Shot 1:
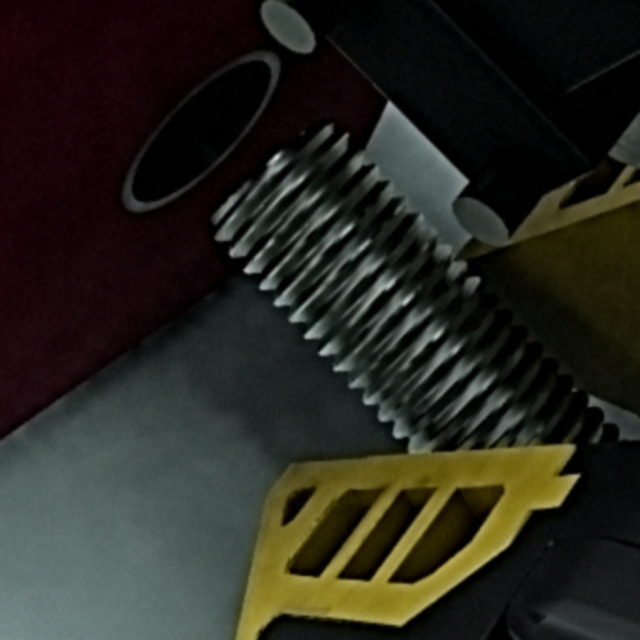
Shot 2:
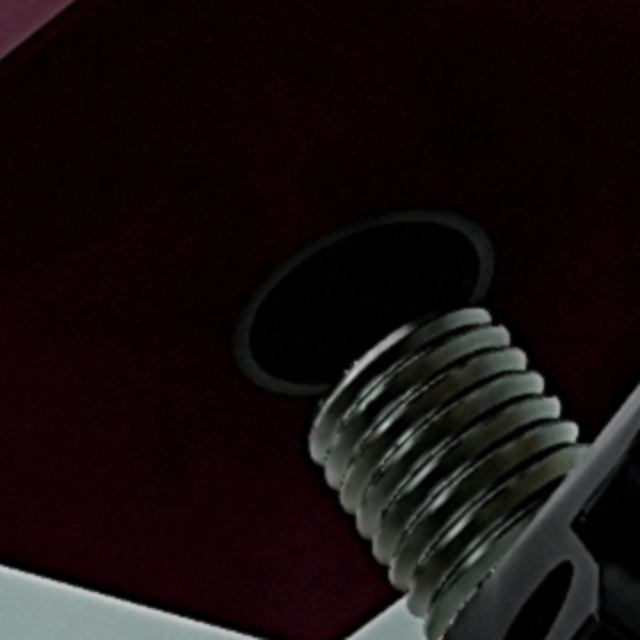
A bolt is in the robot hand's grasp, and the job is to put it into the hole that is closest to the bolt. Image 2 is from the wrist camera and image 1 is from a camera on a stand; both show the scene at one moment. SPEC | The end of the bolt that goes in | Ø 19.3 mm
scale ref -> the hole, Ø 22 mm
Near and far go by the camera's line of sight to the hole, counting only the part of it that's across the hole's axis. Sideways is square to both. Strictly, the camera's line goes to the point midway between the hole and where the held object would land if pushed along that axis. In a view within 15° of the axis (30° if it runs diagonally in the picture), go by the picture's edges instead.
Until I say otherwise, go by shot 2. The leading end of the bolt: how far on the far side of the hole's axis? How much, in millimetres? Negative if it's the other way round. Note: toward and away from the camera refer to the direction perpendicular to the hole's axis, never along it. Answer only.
-2.6
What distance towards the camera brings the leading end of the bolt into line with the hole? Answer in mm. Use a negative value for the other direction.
-2.6
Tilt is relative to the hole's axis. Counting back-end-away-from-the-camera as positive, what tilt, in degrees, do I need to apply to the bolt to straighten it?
-11 degrees
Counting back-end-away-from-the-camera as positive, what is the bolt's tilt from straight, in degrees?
11 degrees
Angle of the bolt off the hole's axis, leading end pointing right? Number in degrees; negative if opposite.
-10
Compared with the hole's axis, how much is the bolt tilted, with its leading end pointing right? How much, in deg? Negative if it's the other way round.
-10
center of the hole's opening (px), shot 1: (203,132)
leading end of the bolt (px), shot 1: (266,167)
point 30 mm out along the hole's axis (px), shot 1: (385,308)
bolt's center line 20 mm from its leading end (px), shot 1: (384,296)
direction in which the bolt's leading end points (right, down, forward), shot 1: [-0.68, -0.73, 0.06]
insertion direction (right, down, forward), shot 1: [-0.71, -0.64, 0.30]
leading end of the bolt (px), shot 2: (394,372)
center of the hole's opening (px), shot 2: (367,305)
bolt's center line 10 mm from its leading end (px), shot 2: (459,466)
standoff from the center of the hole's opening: 9.0 mm
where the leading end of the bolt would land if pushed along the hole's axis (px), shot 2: (359,291)
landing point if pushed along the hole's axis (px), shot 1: (213,115)
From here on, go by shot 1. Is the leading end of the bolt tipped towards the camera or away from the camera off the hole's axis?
towards
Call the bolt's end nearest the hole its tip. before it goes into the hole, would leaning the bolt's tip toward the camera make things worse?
yes
